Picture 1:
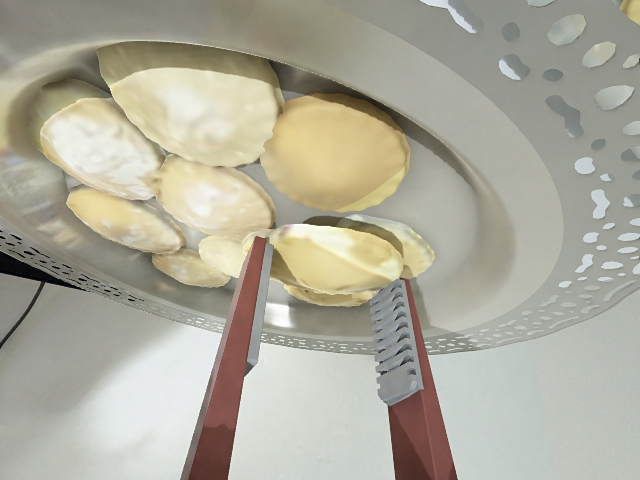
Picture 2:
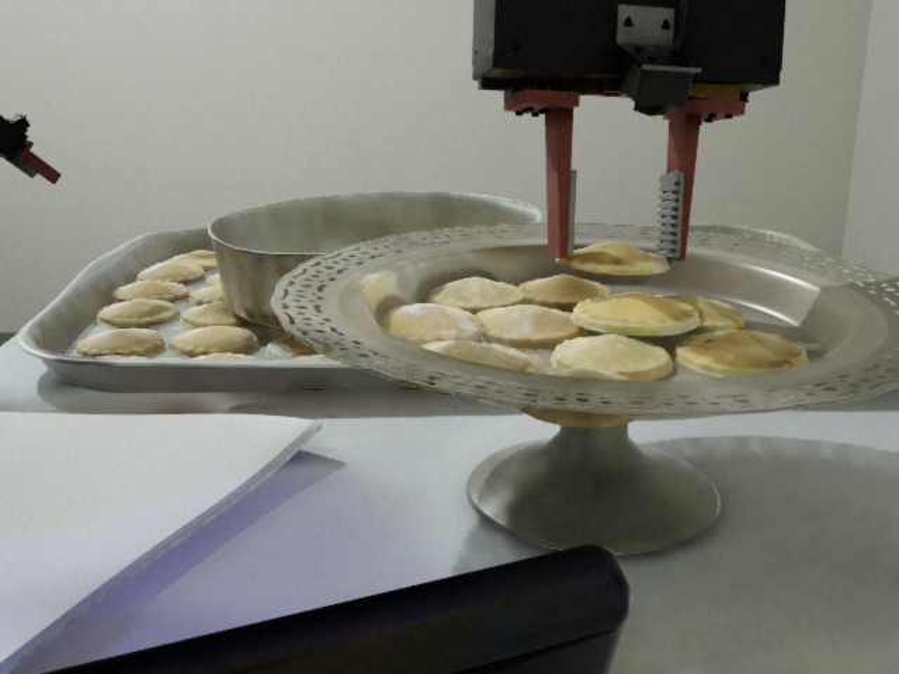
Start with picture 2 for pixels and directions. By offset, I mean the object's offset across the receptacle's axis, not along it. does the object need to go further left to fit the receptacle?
yes
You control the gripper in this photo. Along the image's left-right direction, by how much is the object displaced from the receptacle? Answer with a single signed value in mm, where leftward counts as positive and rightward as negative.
-3.9 mm
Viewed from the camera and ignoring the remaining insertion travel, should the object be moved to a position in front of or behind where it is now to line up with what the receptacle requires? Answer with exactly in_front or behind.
in_front
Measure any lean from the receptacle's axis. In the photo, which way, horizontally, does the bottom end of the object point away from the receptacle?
Left
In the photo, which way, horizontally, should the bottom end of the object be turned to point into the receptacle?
Right
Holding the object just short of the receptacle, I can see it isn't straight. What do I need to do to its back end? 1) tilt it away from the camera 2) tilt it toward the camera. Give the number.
2
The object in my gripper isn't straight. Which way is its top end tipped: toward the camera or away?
Away from the camera.
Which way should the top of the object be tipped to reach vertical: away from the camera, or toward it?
toward
